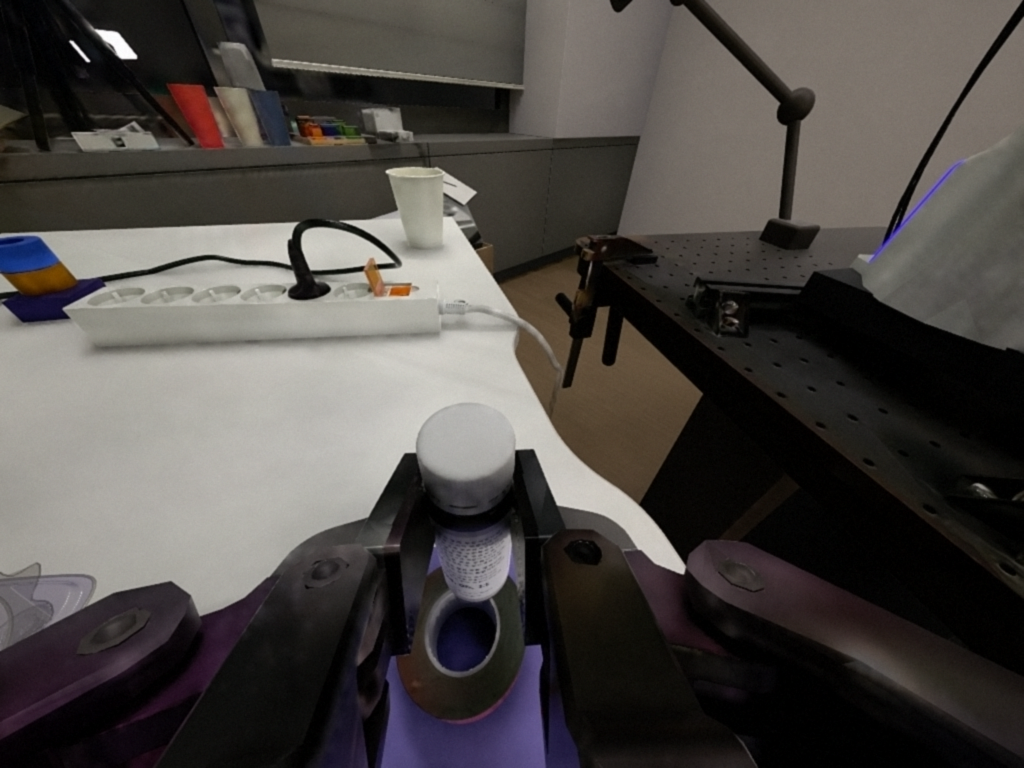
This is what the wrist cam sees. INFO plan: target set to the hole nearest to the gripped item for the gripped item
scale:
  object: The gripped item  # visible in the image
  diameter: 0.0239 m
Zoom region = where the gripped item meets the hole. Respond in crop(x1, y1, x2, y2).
crop(380, 430, 700, 750)
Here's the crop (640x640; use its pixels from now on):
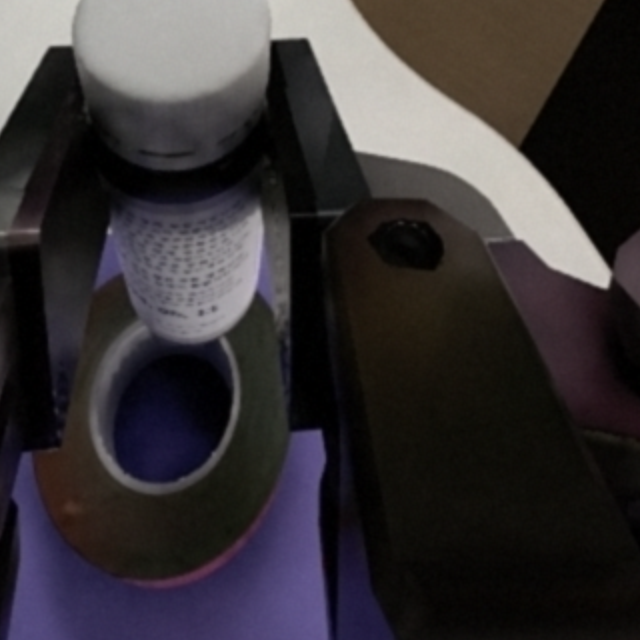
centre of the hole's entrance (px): x=165, y=393
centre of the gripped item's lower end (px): x=194, y=274
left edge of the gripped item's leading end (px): x=130, y=291
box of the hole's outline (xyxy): [97, 317, 232, 482]
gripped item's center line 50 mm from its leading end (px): x=183, y=143
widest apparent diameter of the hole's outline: 167 px
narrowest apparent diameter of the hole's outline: 134 px
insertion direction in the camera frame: [-0.04, 0.76, 0.65]
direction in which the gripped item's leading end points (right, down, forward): [-0.04, 0.74, 0.67]
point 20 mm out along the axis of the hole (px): x=158, y=363
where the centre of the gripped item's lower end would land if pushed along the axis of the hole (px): x=198, y=322
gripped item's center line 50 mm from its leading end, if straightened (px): x=182, y=131

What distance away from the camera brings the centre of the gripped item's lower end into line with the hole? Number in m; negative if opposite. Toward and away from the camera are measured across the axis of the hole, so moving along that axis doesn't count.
-0.011

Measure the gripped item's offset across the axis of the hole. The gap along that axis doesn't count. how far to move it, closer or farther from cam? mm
closer, 11 mm

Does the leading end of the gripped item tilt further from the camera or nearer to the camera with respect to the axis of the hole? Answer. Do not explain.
further

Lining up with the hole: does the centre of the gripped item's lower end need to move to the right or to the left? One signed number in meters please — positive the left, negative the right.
0.009

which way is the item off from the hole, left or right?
right
